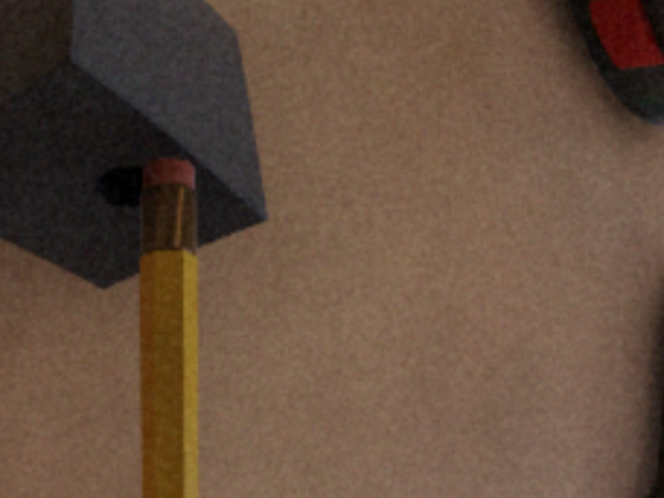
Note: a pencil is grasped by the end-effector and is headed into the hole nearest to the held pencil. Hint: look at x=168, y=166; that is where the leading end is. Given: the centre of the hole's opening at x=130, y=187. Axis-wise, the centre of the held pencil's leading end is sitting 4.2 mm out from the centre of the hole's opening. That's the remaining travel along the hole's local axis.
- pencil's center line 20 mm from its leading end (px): x=168, y=297

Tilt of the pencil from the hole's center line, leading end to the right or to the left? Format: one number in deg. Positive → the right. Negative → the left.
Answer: 3

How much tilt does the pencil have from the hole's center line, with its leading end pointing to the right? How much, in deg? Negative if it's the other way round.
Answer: 3
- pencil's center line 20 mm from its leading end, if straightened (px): x=176, y=278
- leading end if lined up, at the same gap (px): x=131, y=206
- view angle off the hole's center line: 50°

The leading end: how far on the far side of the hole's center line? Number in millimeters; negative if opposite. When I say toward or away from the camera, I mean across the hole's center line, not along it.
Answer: -9.3

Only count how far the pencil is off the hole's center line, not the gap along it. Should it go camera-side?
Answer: No.

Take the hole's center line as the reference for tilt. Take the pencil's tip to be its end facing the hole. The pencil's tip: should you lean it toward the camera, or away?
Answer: away

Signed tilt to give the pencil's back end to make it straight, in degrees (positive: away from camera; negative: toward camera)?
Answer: -20°
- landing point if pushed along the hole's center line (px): x=166, y=145
